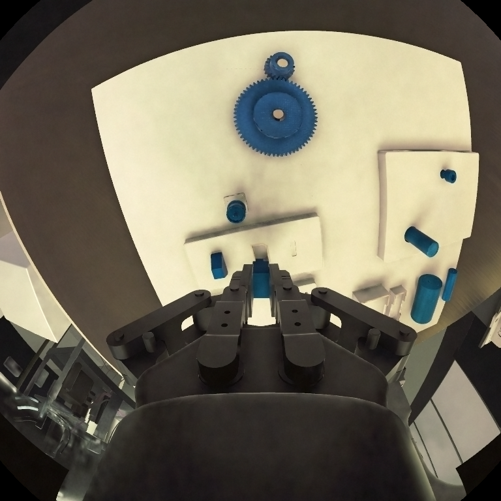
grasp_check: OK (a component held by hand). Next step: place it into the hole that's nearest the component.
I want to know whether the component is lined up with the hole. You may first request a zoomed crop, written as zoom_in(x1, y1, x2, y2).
zoom_in(190, 220, 290, 320)
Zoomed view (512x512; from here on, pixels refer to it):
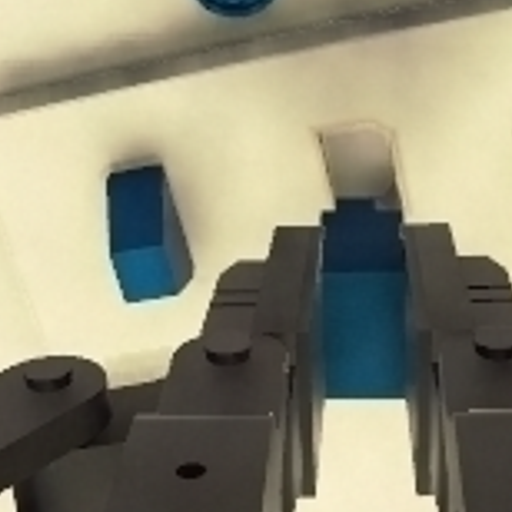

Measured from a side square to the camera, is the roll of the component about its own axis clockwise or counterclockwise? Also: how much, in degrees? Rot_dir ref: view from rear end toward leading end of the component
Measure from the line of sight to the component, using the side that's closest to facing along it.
0 degrees

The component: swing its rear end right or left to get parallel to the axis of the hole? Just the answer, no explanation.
right

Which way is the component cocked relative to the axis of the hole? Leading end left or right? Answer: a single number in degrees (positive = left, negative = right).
-4

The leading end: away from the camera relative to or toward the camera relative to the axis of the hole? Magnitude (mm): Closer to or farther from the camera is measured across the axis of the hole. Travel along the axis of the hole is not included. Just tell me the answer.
away, 2.3 mm

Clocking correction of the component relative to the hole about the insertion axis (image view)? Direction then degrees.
CCW 10 deg

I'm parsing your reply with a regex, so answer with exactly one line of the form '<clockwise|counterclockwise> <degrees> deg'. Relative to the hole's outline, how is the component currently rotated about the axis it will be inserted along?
clockwise 10 deg

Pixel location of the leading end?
[362, 245]

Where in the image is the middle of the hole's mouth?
[363, 178]

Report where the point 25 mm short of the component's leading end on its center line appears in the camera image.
[364, 335]

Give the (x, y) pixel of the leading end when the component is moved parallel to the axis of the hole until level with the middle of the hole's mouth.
[354, 192]

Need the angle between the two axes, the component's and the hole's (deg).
4 degrees
